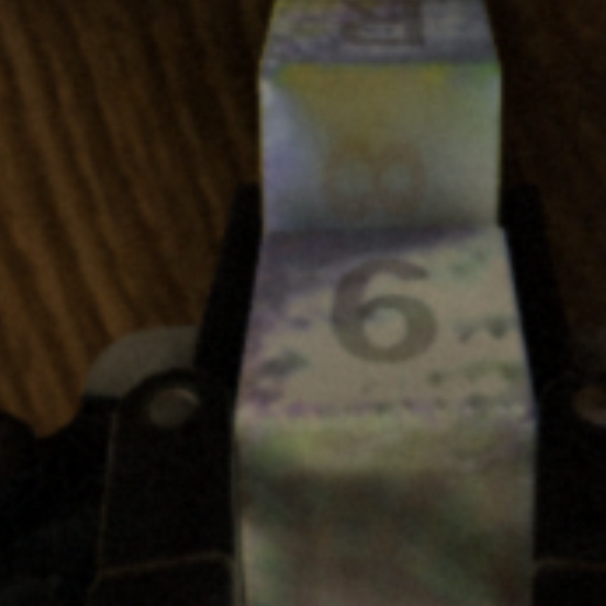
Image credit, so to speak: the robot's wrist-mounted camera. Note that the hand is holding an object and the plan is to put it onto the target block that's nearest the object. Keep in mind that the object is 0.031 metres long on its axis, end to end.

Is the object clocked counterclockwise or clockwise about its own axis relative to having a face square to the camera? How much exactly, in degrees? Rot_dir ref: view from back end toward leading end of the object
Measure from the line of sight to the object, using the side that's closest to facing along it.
Counterclockwise, 1°
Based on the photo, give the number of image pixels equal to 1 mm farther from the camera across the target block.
7.4
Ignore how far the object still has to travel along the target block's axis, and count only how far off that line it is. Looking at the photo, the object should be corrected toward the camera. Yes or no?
Yes
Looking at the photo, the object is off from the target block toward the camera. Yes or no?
No
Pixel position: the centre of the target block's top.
(380, 179)
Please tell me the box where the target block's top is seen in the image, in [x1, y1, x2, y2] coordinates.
[256, 66, 502, 287]
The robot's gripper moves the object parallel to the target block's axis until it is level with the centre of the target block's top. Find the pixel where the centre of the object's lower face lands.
(385, 318)
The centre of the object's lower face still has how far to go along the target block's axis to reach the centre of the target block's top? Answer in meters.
0.0015 m
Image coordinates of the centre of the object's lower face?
(385, 326)
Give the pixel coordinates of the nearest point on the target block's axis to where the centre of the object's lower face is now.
(380, 185)
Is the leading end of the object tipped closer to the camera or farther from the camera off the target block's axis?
Closer
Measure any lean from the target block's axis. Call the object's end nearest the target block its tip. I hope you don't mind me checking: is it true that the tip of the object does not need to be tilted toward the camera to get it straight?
Yes
